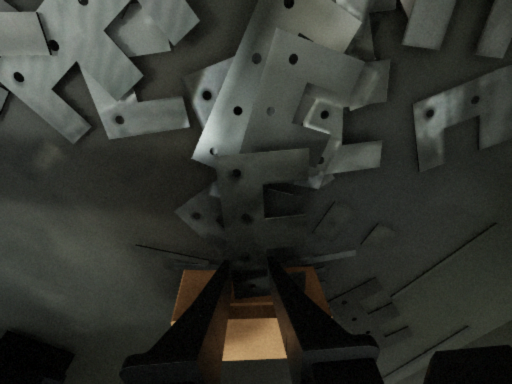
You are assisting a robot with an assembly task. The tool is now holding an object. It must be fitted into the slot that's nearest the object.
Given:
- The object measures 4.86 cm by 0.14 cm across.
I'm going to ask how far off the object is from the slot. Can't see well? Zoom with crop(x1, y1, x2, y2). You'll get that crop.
crop(130, 100, 370, 340)
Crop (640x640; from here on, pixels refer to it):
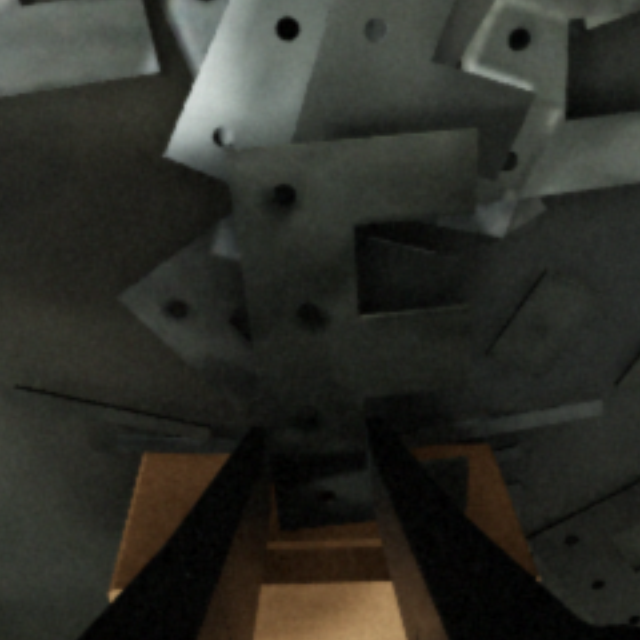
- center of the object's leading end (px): (373, 519)
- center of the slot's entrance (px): (361, 543)
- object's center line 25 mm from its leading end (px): (369, 445)
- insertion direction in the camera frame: [-0.04, 0.89, 0.45]
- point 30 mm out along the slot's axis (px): (368, 455)
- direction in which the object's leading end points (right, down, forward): [0.07, 0.89, 0.45]
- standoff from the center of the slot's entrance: 6.4 mm
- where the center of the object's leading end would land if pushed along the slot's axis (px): (372, 536)

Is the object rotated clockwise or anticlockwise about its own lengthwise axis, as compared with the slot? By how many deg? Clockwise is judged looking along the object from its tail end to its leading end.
1° anticlockwise

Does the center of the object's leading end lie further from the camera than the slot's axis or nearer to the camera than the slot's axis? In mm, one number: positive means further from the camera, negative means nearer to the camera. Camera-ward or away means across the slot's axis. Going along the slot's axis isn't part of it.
2.5

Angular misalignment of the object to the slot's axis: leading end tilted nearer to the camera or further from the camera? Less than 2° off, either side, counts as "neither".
neither

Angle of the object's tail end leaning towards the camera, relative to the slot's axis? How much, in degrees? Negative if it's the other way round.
1

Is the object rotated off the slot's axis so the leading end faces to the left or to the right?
right
